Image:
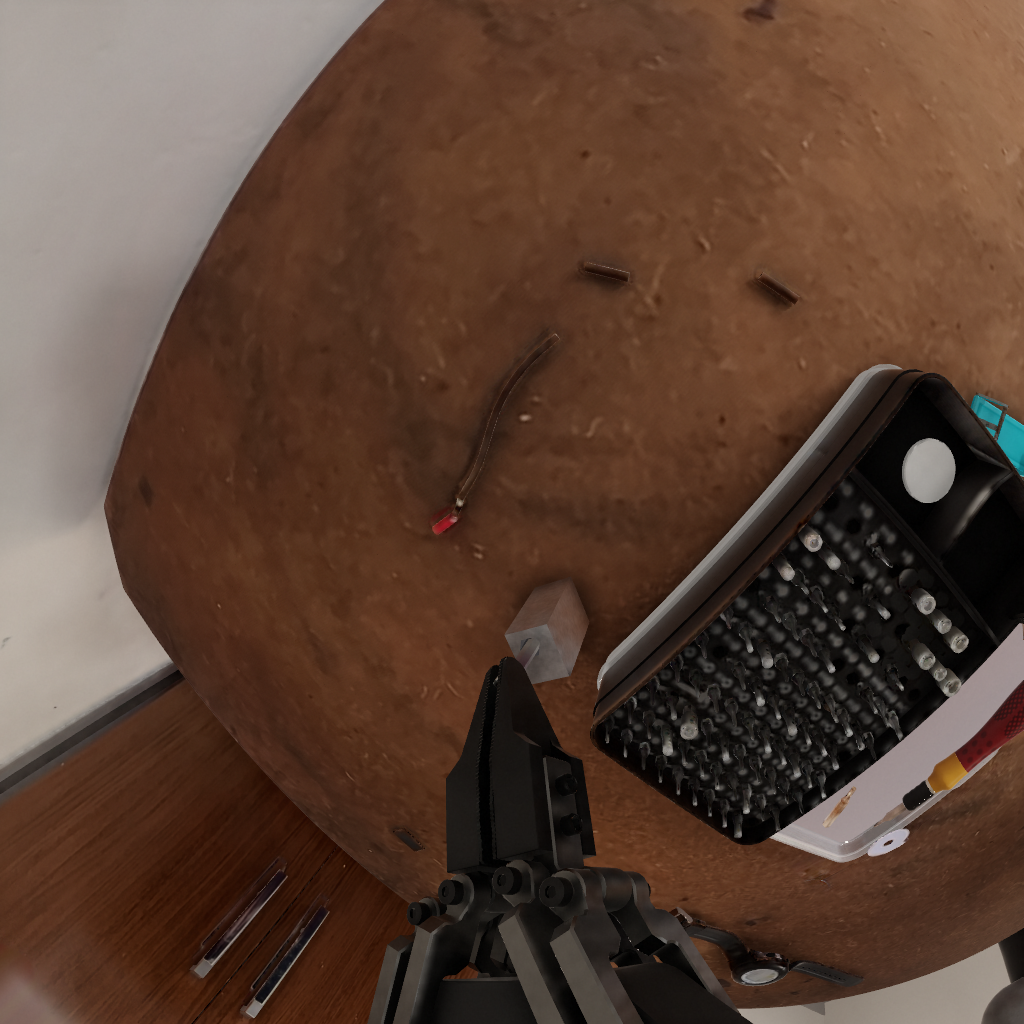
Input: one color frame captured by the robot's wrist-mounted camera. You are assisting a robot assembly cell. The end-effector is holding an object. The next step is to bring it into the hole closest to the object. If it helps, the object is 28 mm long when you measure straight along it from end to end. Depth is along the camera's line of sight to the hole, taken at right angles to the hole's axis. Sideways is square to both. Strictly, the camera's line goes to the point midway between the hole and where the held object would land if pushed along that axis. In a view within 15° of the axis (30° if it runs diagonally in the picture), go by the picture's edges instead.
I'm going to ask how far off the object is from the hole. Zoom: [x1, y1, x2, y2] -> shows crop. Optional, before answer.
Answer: [490, 590, 590, 690]
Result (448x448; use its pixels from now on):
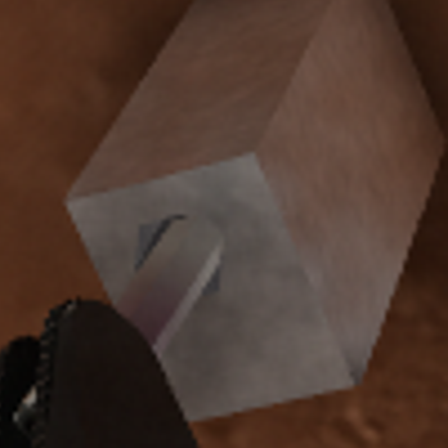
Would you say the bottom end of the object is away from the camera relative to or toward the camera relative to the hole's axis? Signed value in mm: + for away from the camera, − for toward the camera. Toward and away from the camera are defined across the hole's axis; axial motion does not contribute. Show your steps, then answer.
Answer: Leading end at [196, 240], hole at [179, 258]
Gap along the axis ≈ 2.9 mm
Pushed straight in, it lands at [206, 222]
Its miss has a component of 45.6 px toward the camera
Scale that way ≈ 11.23 px/mm
Offset = 45.6 / 11.23 = 4.1 mm
Answer: -4.1
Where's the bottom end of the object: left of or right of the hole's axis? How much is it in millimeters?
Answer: Right, 0.5 mm
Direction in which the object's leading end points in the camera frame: [0.34, -0.23, 0.91]
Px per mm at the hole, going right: 13.3
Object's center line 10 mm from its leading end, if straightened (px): [160, 309]
